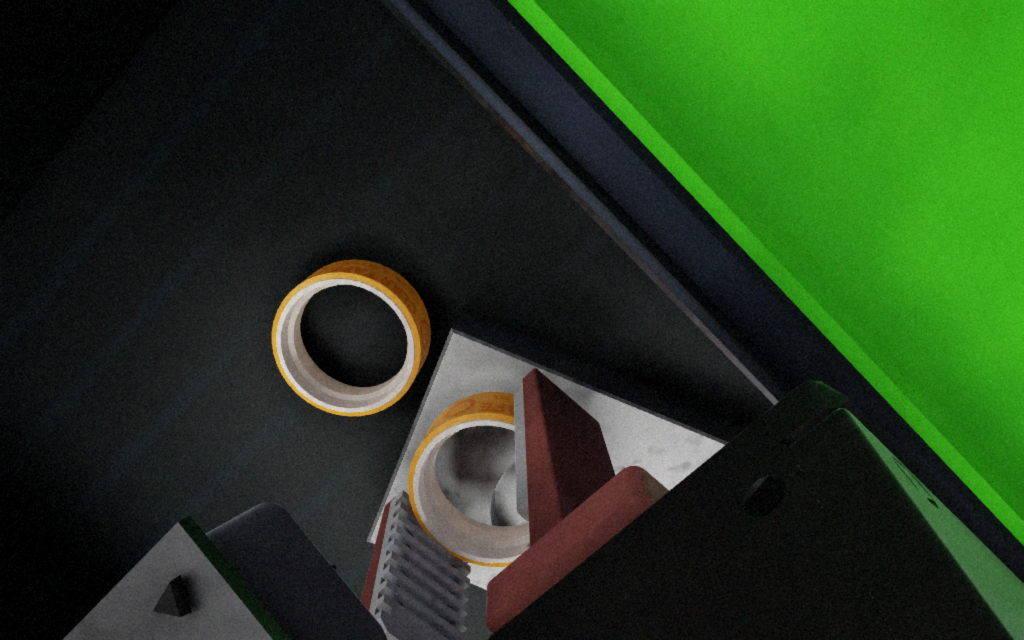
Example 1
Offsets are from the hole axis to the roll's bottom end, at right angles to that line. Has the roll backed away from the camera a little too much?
No
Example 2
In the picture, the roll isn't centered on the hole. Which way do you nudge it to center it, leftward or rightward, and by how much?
Rightward, 16.8 mm
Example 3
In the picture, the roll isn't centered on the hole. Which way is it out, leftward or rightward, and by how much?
Leftward, 16.8 mm
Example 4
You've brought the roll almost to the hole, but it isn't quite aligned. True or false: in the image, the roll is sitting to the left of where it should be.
True
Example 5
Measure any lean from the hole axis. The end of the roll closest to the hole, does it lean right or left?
It leans right.
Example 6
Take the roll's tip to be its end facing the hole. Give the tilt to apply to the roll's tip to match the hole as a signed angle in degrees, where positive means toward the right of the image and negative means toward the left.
-2.1°
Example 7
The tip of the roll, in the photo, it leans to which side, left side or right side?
right
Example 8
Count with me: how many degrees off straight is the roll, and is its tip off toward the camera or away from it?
1.7 degrees, away from the camera.
